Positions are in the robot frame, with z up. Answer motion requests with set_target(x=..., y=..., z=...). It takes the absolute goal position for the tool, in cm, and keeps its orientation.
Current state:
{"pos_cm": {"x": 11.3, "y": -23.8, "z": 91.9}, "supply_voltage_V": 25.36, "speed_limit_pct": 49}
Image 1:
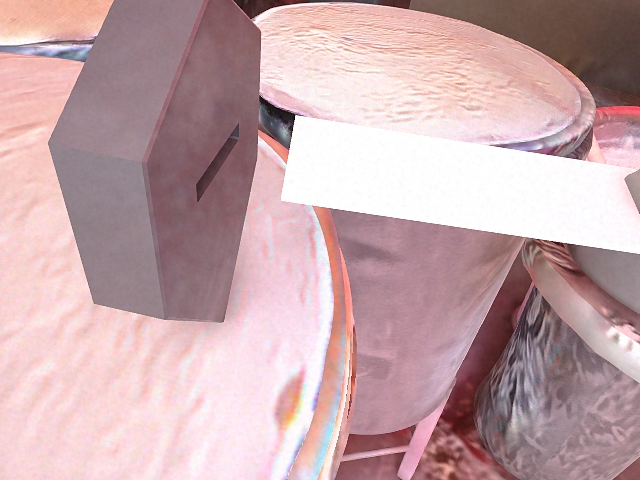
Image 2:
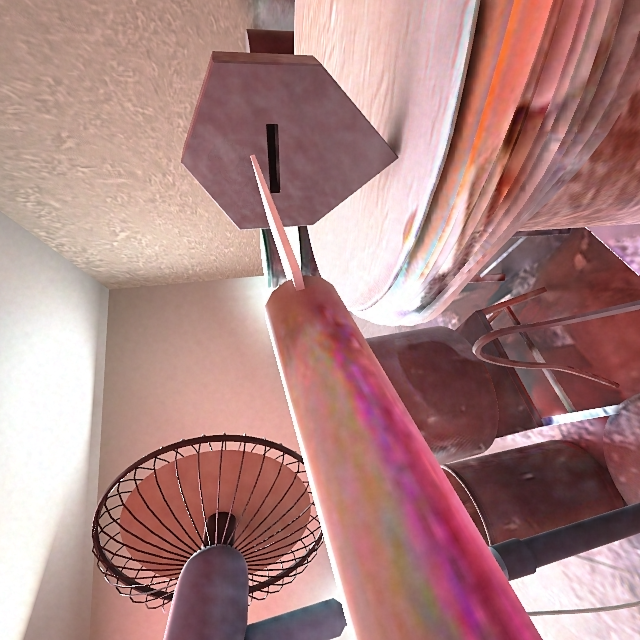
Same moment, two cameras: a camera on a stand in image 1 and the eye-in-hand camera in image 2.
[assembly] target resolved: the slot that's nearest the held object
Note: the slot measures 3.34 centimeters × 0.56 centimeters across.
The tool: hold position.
set_target(x=11.3, y=-23.8, z=91.9)
